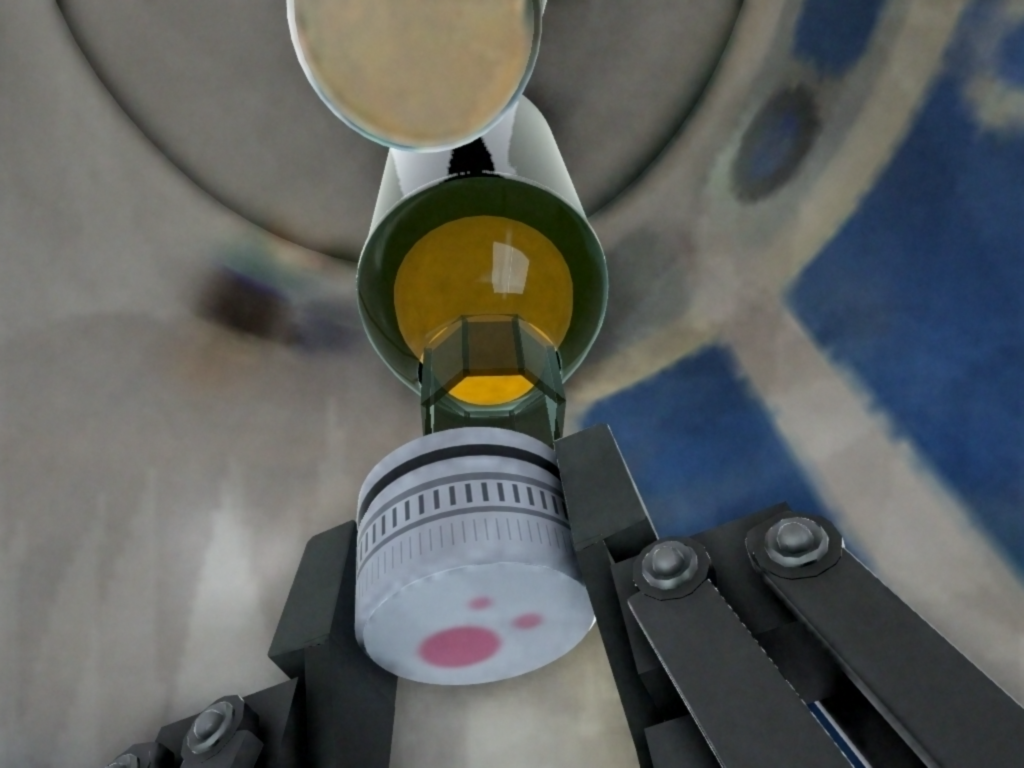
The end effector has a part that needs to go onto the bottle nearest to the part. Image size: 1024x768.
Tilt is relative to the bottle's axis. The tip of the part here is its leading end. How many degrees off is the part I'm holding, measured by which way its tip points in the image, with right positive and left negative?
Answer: -4.3°
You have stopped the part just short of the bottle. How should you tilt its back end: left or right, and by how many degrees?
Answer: Left, 4.3°
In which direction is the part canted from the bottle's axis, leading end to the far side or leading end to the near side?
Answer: near side
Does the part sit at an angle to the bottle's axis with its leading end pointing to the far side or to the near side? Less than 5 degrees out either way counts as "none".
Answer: none
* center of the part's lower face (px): x=467, y=503
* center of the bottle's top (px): x=494, y=425
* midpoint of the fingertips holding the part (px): x=474, y=523
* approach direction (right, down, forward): [-0.07, -0.62, 0.78]
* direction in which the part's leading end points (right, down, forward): [-0.14, -0.65, 0.75]
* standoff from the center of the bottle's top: 15.7 mm
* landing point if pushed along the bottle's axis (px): x=466, y=425
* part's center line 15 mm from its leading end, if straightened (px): x=469, y=600
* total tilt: 5.0 degrees
